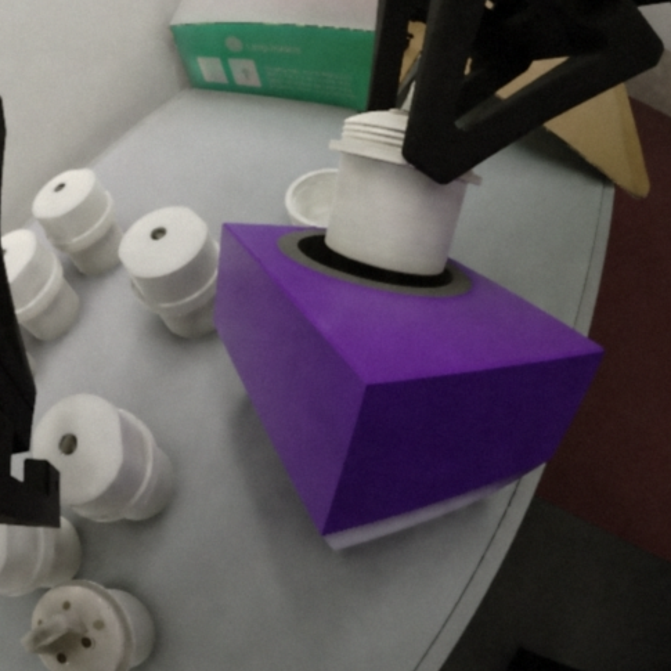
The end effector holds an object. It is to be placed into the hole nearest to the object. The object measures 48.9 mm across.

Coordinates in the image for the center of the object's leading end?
[384, 255]
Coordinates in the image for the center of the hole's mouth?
[376, 257]
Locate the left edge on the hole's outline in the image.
[299, 240]
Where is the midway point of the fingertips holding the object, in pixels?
[395, 162]
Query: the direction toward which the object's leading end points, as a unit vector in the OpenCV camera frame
[-0.17, 0.89, 0.41]
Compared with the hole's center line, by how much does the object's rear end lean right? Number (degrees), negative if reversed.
1
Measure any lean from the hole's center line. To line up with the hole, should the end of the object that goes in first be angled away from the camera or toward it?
away
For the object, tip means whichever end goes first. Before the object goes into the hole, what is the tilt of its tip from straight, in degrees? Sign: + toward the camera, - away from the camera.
+2°
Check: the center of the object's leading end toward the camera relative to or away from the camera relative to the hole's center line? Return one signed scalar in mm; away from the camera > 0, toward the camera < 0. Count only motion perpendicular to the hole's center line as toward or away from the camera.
1
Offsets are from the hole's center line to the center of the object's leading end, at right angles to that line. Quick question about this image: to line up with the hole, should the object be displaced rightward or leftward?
It should be displaced leftward.
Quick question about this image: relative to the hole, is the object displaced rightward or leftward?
It's displaced rightward.
